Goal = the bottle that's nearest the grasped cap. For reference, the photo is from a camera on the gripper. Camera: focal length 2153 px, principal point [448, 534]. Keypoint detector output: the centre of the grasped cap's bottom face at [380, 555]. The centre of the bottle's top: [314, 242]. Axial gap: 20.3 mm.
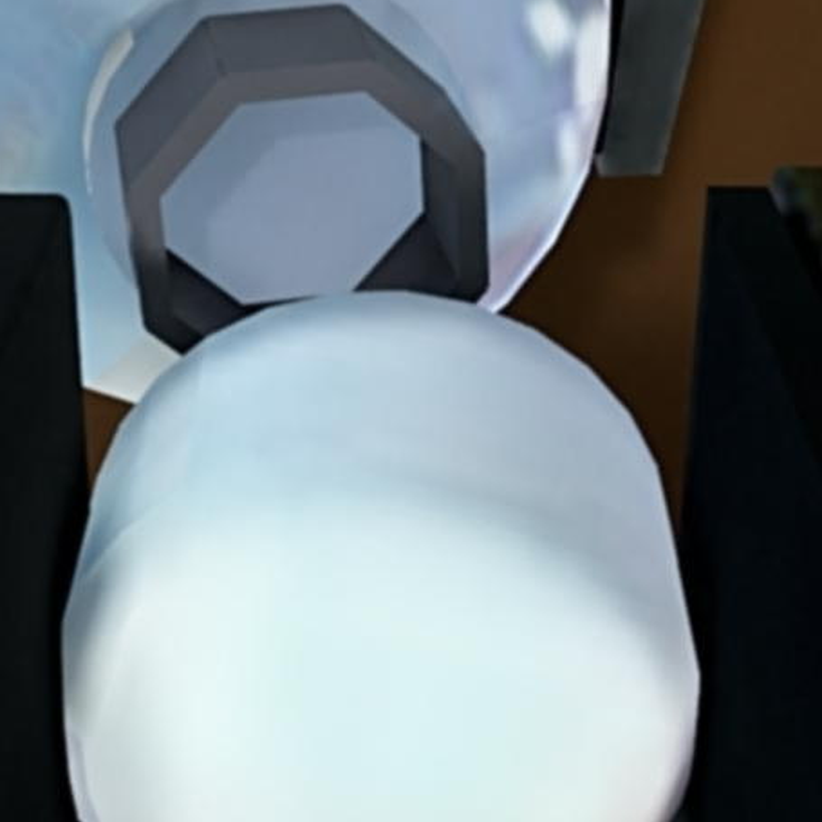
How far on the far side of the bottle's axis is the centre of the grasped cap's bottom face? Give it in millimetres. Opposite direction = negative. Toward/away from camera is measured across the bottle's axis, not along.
4.4
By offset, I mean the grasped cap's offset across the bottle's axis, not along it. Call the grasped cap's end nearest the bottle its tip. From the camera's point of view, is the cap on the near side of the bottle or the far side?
The far side.
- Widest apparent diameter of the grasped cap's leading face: 577 px
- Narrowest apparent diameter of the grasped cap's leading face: 492 px
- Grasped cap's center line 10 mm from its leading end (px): [375, 708]
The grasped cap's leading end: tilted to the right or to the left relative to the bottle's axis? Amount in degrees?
Right, 10.7°
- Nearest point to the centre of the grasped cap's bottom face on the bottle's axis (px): [393, 442]
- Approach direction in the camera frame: [-0.20, -0.48, 0.86]
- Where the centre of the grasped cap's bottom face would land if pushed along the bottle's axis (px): [304, 340]
